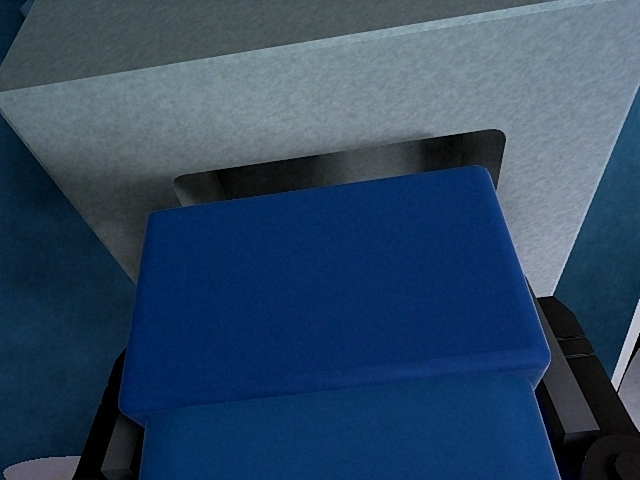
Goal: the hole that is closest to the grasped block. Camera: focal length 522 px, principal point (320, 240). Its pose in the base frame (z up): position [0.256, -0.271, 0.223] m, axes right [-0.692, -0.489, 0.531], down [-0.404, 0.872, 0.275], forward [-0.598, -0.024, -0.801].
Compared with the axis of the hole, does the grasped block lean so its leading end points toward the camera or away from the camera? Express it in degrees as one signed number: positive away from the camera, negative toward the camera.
-2
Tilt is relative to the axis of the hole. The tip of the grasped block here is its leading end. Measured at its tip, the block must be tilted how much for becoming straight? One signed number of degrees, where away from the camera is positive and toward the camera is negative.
+2°
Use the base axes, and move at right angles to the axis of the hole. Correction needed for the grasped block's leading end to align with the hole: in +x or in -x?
-x
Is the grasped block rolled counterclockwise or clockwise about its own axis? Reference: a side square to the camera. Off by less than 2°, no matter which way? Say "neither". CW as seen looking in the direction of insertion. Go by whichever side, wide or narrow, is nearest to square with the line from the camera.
counterclockwise
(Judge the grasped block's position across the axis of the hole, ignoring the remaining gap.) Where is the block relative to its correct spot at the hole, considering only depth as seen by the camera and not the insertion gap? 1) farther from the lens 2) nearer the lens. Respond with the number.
2
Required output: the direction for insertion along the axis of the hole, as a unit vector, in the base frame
[0.00, -0.67, -0.74]
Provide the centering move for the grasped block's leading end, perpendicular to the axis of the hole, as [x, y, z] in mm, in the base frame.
[-5.3, -1.4, 1.2]
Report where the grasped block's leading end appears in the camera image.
(332, 277)
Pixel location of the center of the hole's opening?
(349, 252)
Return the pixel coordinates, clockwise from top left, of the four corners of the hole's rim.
(167, 177), (508, 126), (474, 303), (249, 331)
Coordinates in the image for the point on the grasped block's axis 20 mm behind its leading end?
(340, 358)
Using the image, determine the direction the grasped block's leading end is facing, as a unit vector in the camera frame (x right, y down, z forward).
[-0.06, -0.81, 0.58]
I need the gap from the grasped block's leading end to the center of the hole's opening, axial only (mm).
9
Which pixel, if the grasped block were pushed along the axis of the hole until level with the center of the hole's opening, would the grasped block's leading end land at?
(329, 247)
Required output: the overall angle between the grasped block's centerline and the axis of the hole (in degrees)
2
